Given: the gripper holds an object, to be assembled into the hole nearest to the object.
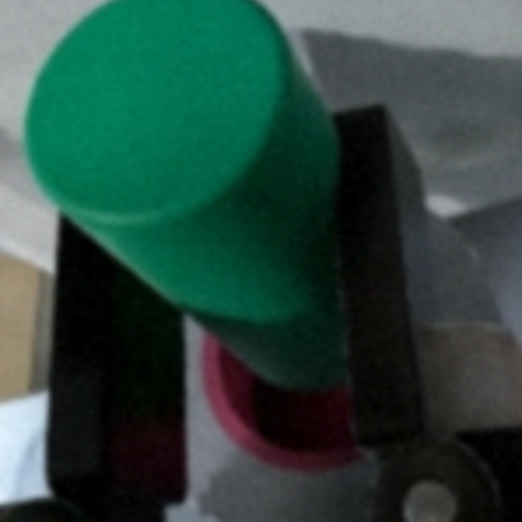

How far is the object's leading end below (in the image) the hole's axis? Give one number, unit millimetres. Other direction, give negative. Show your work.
Leading end at [320, 295], hole at [316, 345]
Gap along the axis ≈ 4.3 mm
Pushed straight in, it lands at [326, 305]
Its miss has a component of 39.7 px toward the top of the picture
Scale that way ≈ 6.45 px/mm
Offset = 39.7 / 6.45 = 6.2 mm
Final answer: -6.2
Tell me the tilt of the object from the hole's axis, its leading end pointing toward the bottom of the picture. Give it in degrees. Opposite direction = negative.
-2
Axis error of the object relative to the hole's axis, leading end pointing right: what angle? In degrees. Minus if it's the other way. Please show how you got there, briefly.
Leading end at [320, 295]
50 mm back along its center line: [194, 142]
If it were straight, that would be at [222, 126]
The difference has a component of 27.0 px left
At about 8.88 px/mm, that's 27.0 / 8.88 = 3.0 mm
Its back end leans asin(3.0 / 50) = 3° that way, so its leading end points right
Final answer: 3
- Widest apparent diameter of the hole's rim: 208 px
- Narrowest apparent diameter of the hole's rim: 191 px
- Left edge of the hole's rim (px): [218, 351]
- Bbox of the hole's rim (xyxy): [218, 250, 417, 451]
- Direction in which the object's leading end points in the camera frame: [0.24, 0.51, 0.82]
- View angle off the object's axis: 25°
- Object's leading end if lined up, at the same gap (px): [310, 336]
